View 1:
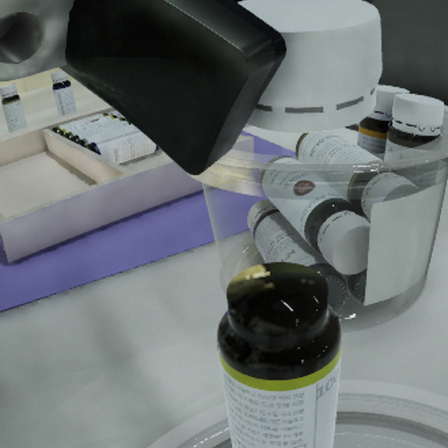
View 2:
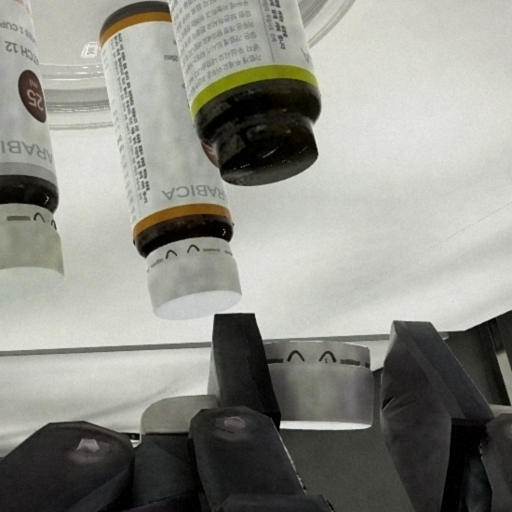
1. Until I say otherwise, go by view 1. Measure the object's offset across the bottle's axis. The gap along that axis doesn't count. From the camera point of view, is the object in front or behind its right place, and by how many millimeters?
In front, 2.2 mm
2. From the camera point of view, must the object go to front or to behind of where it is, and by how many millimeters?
To behind, 2.2 mm
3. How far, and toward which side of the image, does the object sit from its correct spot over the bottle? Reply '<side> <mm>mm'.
right 5.6mm
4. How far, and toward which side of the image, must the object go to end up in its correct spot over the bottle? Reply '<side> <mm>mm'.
left 5.6mm
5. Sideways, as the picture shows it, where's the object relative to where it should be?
Too far right
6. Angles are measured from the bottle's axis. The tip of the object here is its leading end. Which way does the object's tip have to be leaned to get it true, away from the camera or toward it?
Toward
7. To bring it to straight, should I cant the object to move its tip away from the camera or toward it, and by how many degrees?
Tip toward the camera, 13°
